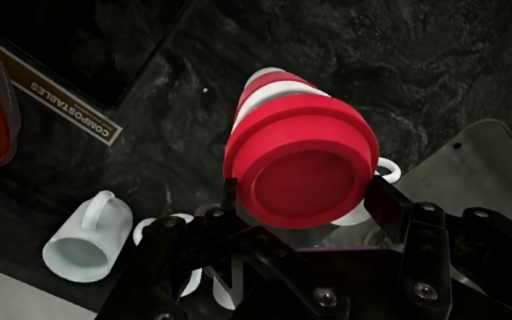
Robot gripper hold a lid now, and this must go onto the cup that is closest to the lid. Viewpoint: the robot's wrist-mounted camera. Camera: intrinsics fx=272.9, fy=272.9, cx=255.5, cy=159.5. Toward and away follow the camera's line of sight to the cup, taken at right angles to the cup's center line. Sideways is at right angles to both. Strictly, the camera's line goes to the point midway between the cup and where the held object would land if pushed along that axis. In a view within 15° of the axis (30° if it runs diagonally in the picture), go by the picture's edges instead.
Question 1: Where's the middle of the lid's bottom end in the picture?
(296, 158)
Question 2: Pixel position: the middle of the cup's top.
(292, 150)
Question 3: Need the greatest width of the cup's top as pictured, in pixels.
127 px
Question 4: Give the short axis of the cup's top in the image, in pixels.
112 px
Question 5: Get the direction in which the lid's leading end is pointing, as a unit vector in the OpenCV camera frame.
[-0.04, -0.66, 0.75]
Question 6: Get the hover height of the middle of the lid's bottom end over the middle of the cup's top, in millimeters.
16 mm
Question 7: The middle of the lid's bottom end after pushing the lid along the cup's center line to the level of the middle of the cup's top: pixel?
(292, 148)
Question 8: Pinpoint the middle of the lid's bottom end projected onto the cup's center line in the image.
(296, 161)
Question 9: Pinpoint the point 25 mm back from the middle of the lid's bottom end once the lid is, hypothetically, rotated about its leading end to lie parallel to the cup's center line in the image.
(304, 177)
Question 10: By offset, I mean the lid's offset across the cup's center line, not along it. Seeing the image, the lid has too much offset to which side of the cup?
The right
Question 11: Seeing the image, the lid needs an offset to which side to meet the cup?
The left
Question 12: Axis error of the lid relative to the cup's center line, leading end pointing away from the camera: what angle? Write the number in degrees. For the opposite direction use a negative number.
-13
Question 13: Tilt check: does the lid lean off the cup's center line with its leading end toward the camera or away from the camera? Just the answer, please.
Toward
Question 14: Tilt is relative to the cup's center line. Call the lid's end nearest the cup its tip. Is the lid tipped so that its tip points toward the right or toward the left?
Its tip points toward the right.
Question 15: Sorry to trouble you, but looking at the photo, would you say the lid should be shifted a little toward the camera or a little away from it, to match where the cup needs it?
away
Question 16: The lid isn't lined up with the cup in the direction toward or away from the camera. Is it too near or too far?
Too near
